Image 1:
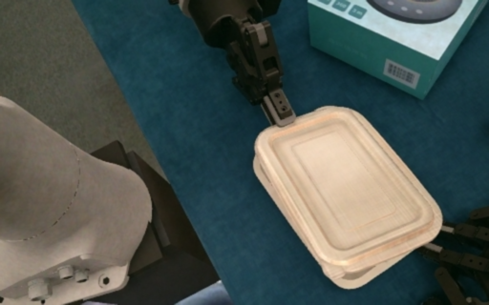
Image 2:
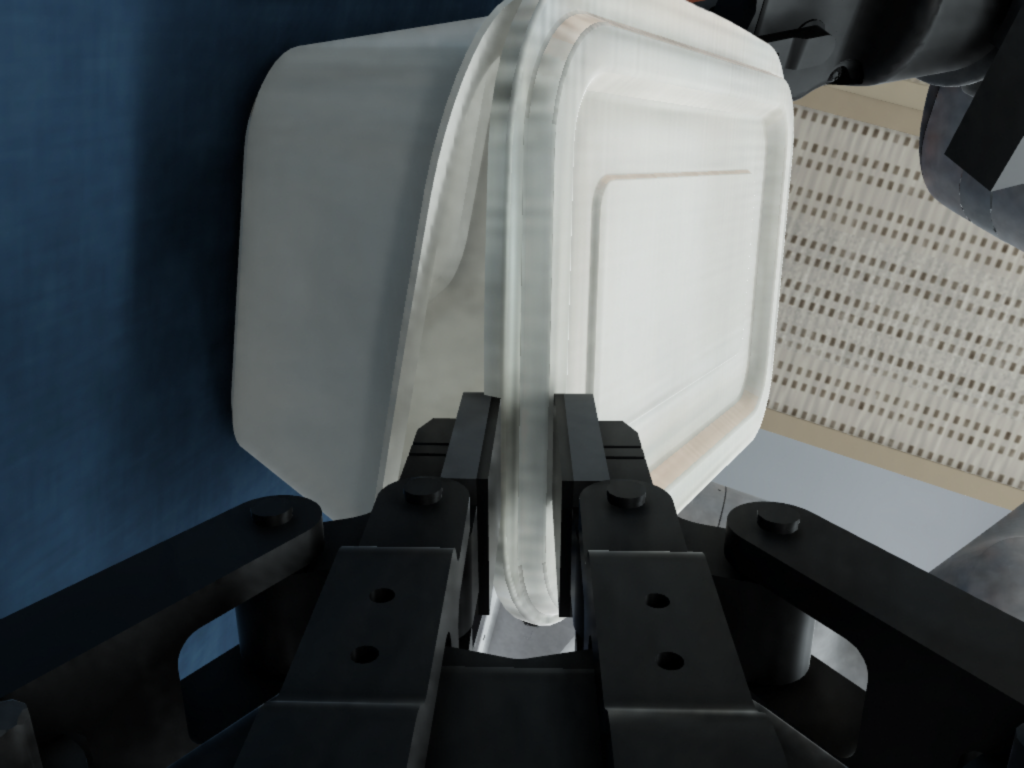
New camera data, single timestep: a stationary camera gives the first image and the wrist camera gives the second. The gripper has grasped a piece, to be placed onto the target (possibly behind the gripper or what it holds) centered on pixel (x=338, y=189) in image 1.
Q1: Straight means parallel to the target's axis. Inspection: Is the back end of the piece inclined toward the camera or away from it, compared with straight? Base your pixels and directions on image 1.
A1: The back end is inclined 20° away from the camera.

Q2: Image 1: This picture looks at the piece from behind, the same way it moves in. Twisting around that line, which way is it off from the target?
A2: Clockwise.

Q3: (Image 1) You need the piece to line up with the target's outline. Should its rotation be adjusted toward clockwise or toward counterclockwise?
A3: It should be adjusted toward counterclockwise.

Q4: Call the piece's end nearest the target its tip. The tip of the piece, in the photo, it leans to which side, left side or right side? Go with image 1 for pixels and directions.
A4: left

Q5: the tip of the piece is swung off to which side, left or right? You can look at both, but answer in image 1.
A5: left

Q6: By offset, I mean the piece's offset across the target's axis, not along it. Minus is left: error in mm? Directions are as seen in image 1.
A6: 1.3 mm
